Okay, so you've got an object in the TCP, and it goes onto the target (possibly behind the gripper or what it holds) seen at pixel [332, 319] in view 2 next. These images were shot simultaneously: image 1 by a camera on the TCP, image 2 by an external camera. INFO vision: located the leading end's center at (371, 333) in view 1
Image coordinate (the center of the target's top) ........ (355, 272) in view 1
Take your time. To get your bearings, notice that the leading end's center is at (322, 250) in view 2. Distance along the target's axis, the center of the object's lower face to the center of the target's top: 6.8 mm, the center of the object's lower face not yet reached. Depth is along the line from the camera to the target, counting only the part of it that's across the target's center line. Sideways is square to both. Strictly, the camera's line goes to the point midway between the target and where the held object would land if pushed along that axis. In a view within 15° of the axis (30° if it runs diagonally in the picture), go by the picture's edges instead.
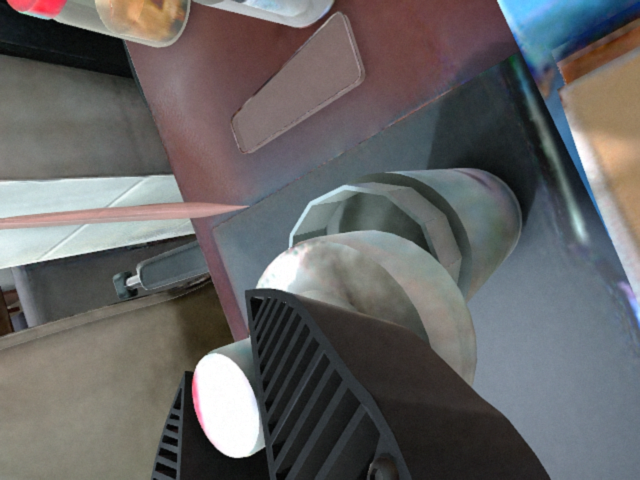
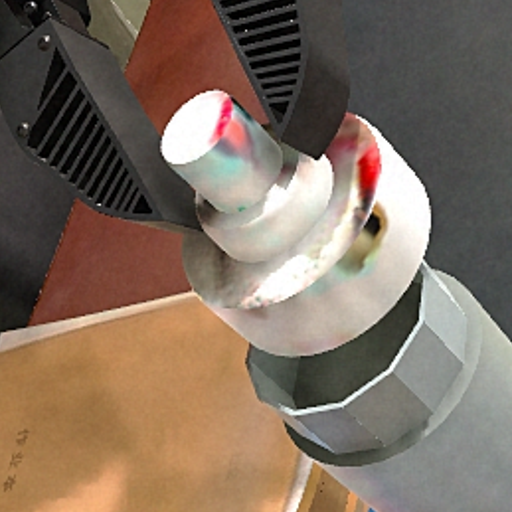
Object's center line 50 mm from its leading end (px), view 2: (209, 139)
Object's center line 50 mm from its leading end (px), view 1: (242, 395)
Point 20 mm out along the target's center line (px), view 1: (321, 288)
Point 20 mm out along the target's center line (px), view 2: (288, 275)
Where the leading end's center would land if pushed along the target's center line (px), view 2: (336, 265)
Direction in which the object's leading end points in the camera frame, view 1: [0.62, -0.07, 0.78]

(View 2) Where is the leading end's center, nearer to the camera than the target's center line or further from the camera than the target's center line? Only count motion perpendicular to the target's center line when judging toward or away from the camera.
Further

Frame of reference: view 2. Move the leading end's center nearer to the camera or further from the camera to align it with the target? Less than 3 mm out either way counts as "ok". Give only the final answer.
Nearer

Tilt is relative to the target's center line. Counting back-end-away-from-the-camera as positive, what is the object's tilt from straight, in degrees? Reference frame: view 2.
-7 degrees

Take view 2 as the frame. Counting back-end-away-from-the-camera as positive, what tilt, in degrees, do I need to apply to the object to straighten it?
7 degrees
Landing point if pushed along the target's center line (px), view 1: (381, 325)
